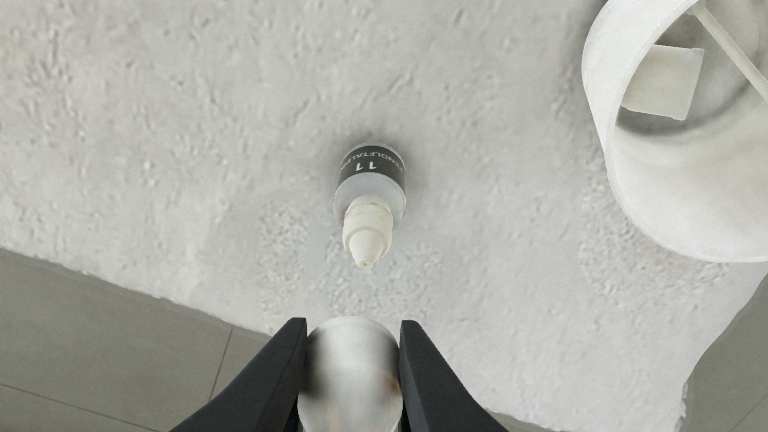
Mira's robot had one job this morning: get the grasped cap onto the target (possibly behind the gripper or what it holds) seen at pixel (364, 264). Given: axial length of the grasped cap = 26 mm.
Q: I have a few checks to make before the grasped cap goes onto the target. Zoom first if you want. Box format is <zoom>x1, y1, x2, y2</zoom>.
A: <zoom>180, 92, 520, 432</zoom>
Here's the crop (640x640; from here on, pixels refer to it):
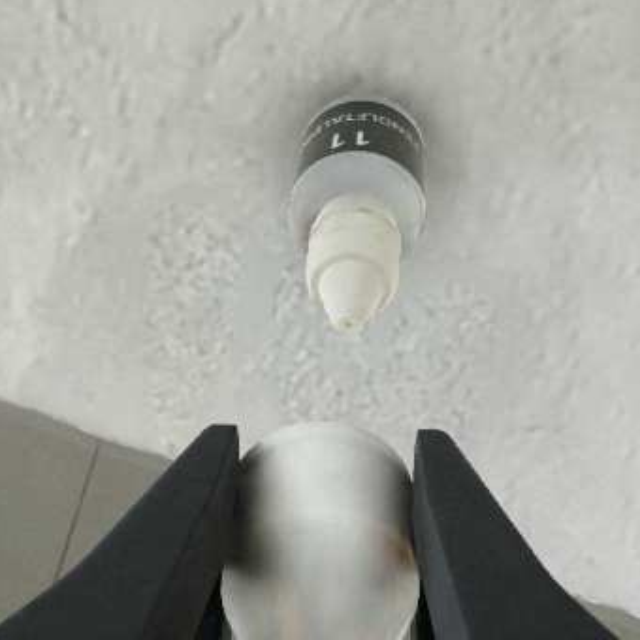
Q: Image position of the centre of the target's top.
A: (347,325)
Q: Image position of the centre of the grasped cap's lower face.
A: (321,496)
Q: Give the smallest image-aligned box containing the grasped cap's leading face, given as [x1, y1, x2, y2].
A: [229, 419, 412, 569]
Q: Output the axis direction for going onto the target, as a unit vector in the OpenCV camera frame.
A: [0.05, -0.49, 0.87]
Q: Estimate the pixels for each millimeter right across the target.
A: 7.4
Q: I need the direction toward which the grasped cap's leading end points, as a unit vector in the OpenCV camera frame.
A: [-0.05, -0.40, 0.91]
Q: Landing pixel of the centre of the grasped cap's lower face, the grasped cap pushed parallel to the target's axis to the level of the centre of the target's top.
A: (348,310)
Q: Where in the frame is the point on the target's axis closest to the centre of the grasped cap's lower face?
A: (320,513)
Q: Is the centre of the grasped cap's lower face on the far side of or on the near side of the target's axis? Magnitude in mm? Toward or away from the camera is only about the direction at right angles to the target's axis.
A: 2 mm to the near side
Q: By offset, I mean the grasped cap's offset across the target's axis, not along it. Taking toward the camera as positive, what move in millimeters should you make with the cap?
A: -2 mm
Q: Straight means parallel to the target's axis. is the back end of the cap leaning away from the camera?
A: no
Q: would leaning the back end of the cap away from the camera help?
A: yes
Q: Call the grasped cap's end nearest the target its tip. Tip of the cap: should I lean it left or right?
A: Right.
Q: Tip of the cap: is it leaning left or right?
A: Left.
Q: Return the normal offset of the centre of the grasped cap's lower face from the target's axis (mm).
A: 2
